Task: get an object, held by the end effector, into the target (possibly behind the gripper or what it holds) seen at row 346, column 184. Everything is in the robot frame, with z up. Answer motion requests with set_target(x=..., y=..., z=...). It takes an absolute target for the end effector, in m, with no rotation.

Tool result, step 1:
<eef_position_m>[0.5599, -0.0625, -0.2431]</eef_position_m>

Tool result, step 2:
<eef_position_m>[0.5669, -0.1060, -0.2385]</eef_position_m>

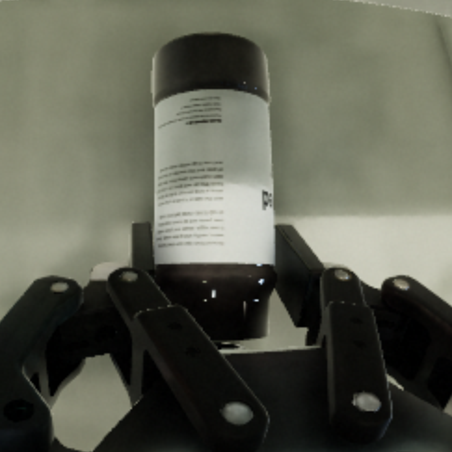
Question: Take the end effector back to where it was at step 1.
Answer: set_target(x=0.5599, y=-0.0625, z=-0.2431)
